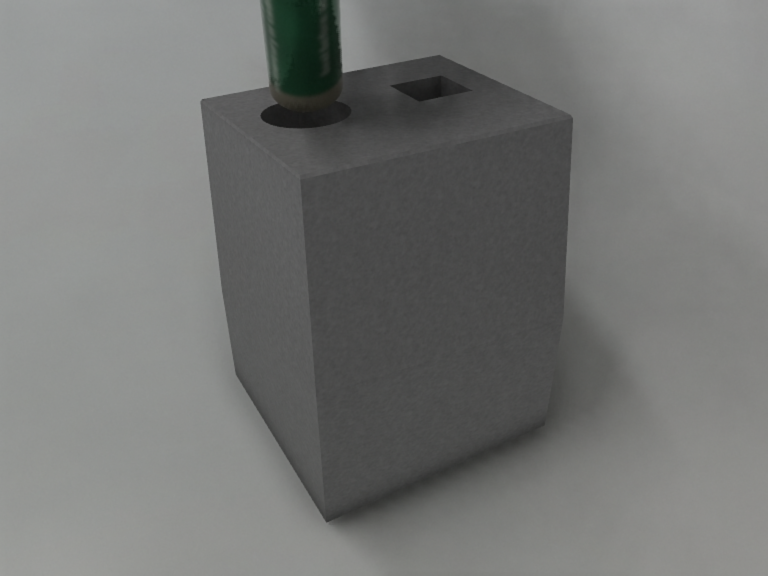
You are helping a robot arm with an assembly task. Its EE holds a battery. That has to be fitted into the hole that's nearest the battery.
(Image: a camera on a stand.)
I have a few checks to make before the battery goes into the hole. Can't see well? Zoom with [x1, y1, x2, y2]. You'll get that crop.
[200, 0, 400, 200]
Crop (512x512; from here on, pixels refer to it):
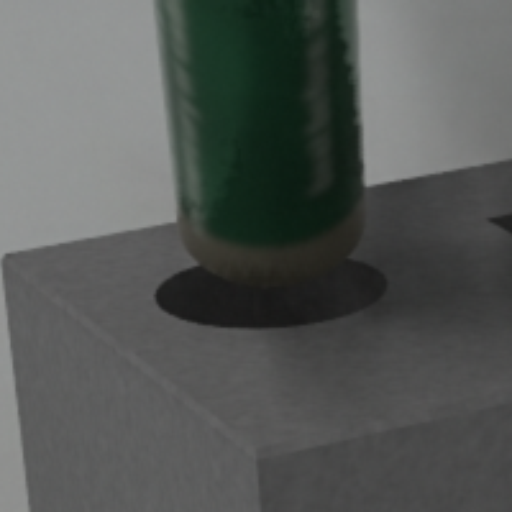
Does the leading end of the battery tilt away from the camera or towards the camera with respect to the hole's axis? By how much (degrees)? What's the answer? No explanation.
away, 28.3°
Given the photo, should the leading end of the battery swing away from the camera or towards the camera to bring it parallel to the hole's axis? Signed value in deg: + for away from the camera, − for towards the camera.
-28.3
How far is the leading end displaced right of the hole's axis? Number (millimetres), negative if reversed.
0.4
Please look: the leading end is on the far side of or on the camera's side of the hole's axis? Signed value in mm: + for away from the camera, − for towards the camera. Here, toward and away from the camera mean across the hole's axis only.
-0.1
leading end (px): [272, 225]
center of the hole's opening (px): [271, 289]
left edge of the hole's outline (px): [154, 296]
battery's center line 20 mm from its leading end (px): [257, 20]
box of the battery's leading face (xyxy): [178, 158, 366, 295]
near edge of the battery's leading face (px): [277, 295]
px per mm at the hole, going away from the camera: 4.3
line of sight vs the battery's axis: 44.3°
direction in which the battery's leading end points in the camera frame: [-0.01, 0.56, 0.83]
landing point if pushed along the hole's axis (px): [276, 289]
